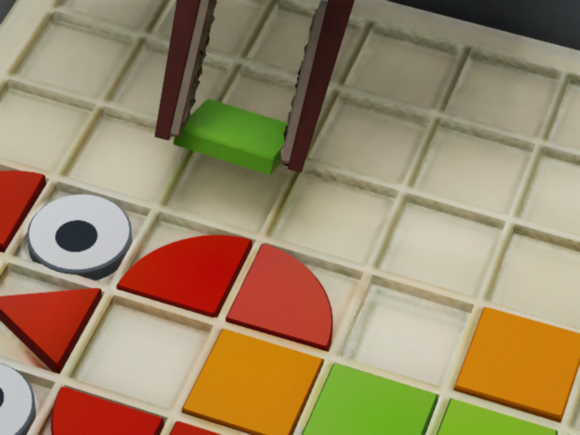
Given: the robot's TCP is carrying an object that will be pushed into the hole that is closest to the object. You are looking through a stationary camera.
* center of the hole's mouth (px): (230, 182)
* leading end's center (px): (236, 143)
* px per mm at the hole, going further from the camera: 2.9
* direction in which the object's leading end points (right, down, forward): [-0.22, 0.89, 0.40]
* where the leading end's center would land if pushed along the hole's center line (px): (236, 167)
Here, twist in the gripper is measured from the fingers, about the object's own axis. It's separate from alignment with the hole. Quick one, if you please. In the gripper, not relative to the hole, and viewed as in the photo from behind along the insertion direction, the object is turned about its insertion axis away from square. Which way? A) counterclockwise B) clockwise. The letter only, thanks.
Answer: B
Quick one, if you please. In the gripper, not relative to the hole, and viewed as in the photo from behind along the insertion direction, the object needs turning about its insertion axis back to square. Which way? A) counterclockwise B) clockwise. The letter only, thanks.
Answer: A
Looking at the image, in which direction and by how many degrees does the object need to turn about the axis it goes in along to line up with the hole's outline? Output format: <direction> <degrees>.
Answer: clockwise 2
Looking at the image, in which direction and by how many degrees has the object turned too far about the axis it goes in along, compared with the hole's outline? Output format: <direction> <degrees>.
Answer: counterclockwise 2
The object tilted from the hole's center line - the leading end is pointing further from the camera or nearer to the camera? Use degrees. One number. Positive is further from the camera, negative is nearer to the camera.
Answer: -24
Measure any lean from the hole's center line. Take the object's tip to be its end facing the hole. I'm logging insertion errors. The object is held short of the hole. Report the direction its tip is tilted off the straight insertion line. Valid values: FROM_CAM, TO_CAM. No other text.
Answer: TO_CAM
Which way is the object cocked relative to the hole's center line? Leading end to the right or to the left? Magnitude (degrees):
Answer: left, 12°
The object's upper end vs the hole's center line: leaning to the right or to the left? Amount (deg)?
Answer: right, 12°
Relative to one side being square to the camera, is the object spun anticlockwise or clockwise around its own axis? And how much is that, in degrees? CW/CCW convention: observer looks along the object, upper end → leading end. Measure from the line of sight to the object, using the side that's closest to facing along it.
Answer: clockwise, 12°
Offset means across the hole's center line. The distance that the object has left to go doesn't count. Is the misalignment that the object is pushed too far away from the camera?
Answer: Yes
